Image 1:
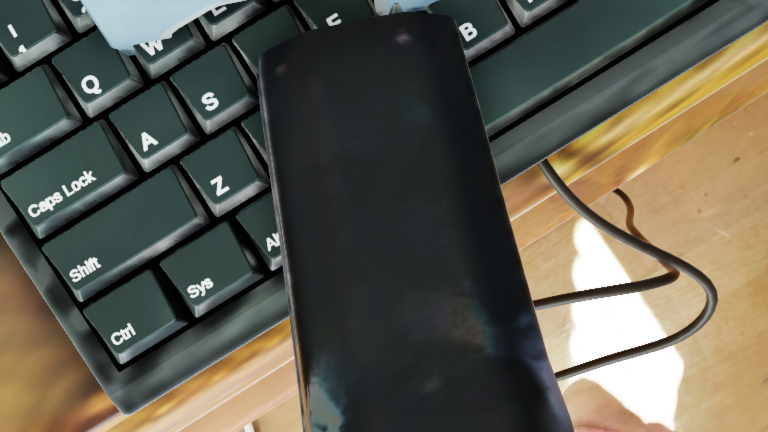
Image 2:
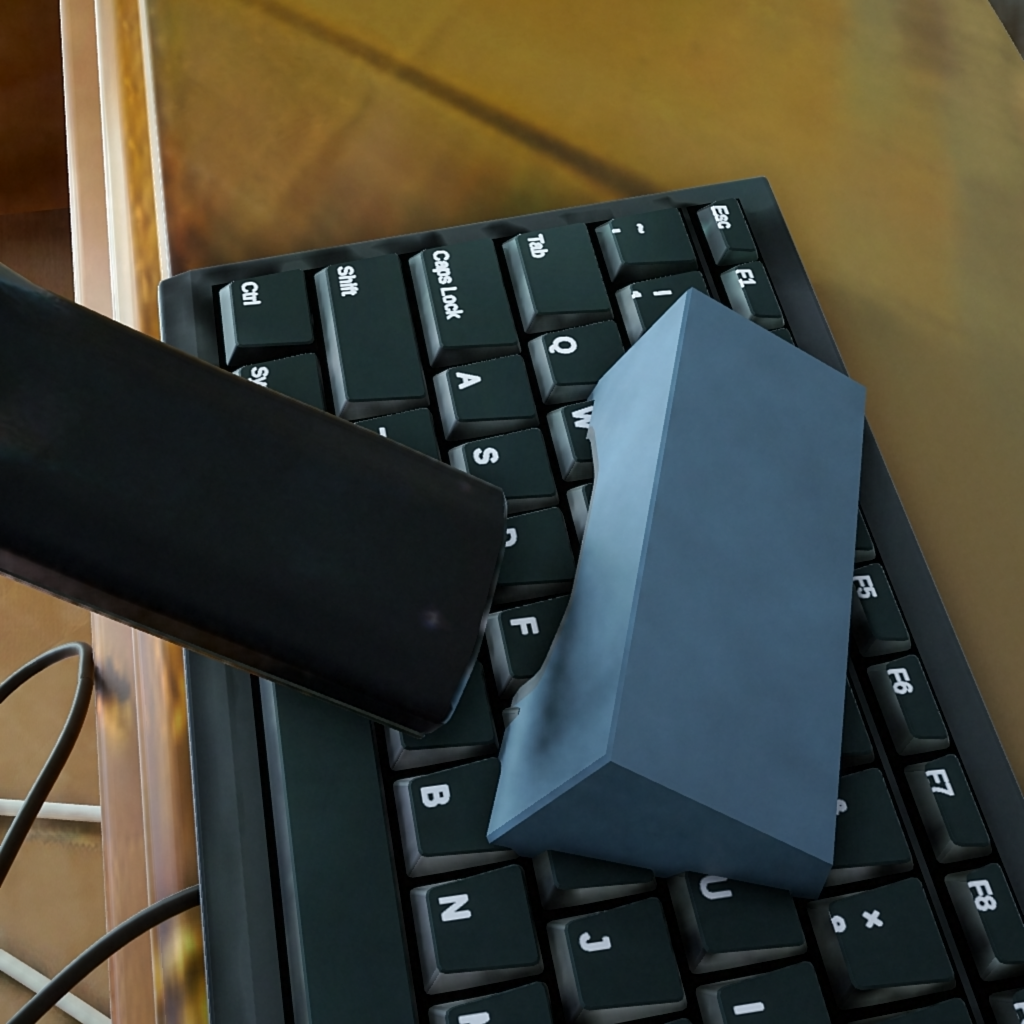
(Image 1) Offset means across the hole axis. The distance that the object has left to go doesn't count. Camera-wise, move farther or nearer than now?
Farther
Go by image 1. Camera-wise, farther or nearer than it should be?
Nearer
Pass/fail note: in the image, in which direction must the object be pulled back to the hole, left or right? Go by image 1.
Left
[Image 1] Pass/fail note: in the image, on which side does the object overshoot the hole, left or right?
Right
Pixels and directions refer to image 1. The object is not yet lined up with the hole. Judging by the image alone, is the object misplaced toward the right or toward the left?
Toward the right
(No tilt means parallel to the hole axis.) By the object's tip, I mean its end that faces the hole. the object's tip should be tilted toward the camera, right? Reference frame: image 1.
no
